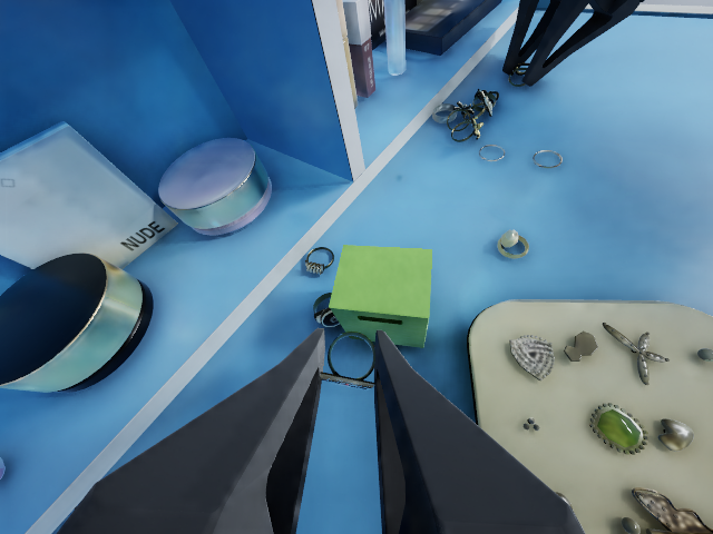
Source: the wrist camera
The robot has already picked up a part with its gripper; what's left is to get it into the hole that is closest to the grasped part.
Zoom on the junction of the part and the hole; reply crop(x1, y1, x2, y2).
crop(320, 270, 450, 400)
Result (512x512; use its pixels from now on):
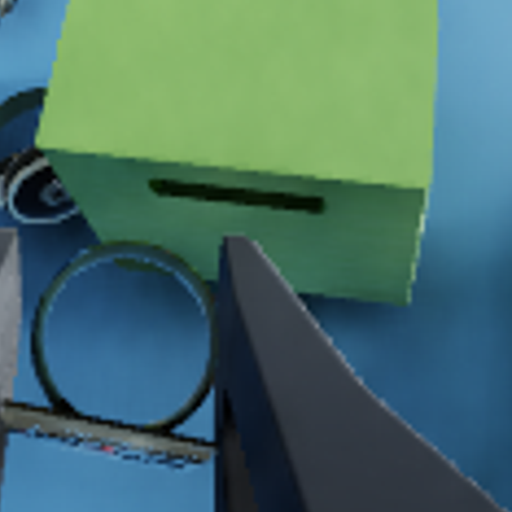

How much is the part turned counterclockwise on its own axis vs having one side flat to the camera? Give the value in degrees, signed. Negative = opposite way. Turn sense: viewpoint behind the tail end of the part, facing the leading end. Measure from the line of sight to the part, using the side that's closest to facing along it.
-1

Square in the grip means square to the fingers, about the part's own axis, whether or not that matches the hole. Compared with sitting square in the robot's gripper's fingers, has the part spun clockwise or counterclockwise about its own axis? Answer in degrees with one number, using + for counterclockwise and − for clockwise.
-3

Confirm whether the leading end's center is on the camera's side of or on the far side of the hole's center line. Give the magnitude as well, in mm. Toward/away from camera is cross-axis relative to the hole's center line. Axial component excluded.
camera's side, 6.4 mm

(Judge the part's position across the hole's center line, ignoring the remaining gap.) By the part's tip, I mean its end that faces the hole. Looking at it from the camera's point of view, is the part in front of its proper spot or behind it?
front

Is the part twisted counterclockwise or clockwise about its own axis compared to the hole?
clockwise

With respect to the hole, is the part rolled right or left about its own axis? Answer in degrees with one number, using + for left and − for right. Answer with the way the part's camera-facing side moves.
-14
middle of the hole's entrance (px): [236, 196]
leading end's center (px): [144, 244]
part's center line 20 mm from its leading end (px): [107, 442]
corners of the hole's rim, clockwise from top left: [144, 177], [326, 197], [327, 214], [152, 194]
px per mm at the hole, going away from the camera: 2.8
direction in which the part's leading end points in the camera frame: [0.18, -0.86, 0.48]
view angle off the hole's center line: 72°
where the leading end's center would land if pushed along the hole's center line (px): [158, 164]
